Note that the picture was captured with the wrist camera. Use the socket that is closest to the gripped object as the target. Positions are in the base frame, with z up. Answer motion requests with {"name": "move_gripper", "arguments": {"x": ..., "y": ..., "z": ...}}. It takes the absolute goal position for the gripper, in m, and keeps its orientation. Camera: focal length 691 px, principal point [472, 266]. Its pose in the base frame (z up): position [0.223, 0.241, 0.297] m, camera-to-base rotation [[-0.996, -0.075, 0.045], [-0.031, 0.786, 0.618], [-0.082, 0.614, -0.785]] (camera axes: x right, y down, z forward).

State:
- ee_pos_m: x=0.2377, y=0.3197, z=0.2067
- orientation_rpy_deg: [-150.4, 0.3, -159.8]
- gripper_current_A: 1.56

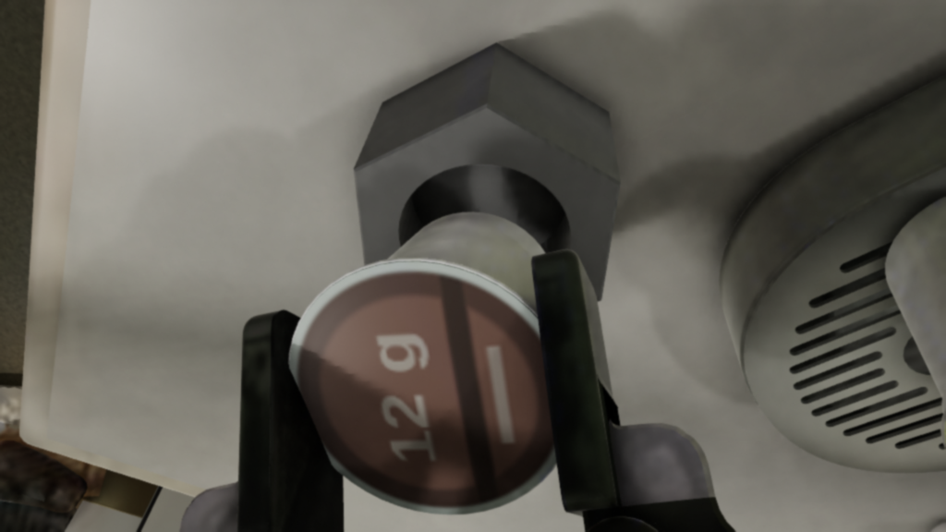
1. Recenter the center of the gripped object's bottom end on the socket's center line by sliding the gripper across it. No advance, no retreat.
{"name": "move_gripper", "arguments": {"x": 0.2370, "y": 0.3139, "z": 0.2067}}

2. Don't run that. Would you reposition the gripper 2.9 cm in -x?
{"name": "move_gripper", "arguments": {"x": 0.2087, "y": 0.3197, "z": 0.2067}}
